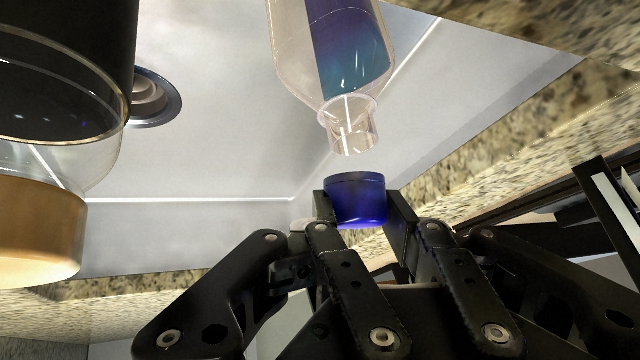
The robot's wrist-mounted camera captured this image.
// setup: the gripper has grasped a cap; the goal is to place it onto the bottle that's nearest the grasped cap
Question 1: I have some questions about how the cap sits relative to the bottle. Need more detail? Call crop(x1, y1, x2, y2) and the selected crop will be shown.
crop(250, 70, 420, 240)
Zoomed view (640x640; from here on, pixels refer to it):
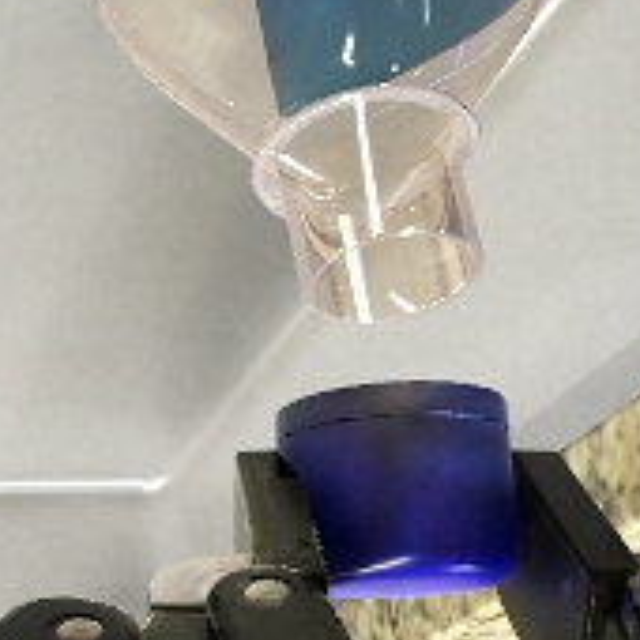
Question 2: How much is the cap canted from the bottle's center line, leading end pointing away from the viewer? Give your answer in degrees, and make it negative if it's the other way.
-8
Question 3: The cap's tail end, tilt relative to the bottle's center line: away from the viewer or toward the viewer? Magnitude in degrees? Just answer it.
Away, 8°
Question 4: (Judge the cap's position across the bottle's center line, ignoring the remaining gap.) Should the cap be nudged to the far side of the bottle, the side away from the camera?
No
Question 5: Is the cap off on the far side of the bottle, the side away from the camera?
Yes
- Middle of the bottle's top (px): (393, 278)
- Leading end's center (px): (389, 410)
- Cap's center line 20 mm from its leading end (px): (400, 561)
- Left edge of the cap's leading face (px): (275, 420)
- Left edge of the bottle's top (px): (302, 299)
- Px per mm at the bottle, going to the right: 7.4
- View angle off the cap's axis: 76°
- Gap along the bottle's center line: 18.0 mm
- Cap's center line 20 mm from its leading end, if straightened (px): (420, 554)
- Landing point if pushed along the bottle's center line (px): (364, 292)
